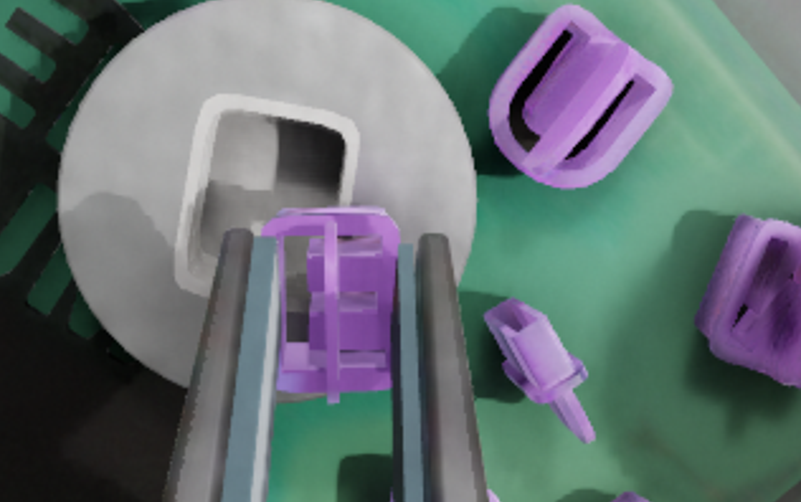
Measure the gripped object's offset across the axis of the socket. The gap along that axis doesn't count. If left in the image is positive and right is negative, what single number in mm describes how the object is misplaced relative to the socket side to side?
-12.4 mm
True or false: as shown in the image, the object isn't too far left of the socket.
True
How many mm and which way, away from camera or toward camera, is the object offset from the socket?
9.7 mm away from the camera.
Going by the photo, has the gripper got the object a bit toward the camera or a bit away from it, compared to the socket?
A bit away from the camera, 9.7 mm.
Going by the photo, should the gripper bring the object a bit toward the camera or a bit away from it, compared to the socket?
A bit toward the camera, 9.7 mm.
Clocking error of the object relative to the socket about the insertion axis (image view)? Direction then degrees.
CCW 11 deg
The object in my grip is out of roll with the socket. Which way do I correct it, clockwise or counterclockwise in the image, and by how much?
Clockwise, by 11°.
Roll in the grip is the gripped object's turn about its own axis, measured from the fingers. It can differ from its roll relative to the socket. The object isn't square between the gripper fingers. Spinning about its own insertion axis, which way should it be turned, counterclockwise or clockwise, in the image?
clockwise
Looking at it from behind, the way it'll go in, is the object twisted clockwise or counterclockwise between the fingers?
counterclockwise
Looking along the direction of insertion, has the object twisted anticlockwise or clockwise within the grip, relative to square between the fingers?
anticlockwise
